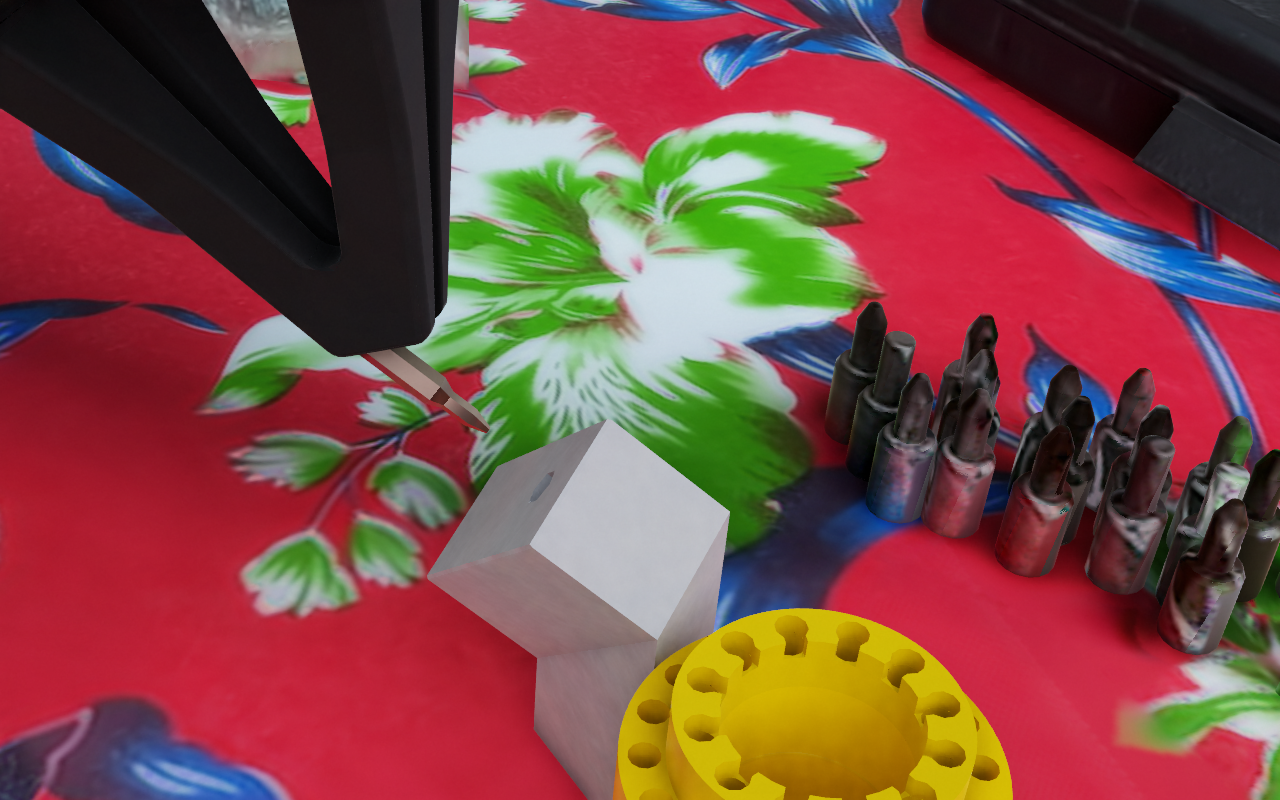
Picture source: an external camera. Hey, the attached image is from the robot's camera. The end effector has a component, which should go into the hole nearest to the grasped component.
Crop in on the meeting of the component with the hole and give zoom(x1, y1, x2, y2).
zoom(330, 290, 600, 560)
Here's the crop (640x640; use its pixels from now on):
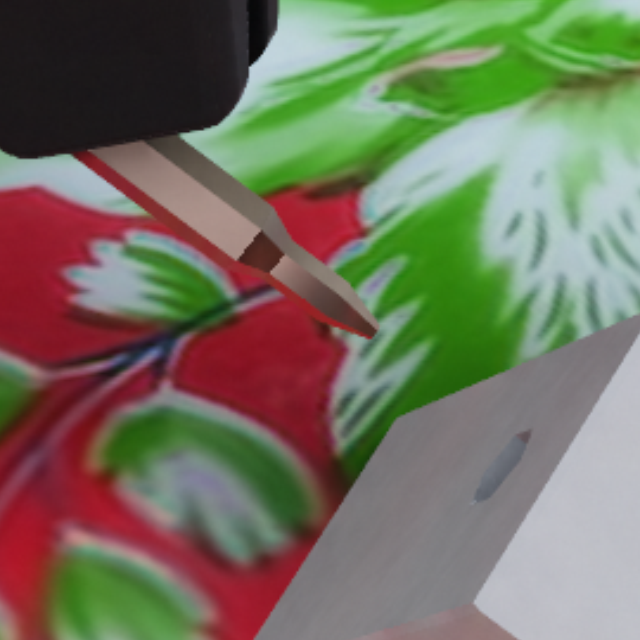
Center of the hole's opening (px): (502, 466)
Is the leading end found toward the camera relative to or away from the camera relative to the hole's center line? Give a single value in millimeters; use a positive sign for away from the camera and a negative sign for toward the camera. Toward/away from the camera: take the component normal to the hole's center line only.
-4.1
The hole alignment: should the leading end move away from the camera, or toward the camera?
Away
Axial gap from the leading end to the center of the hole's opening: 11.6 mm
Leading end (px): (374, 332)
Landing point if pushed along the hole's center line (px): (533, 452)
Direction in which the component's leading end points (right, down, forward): [0.77, 0.60, 0.23]
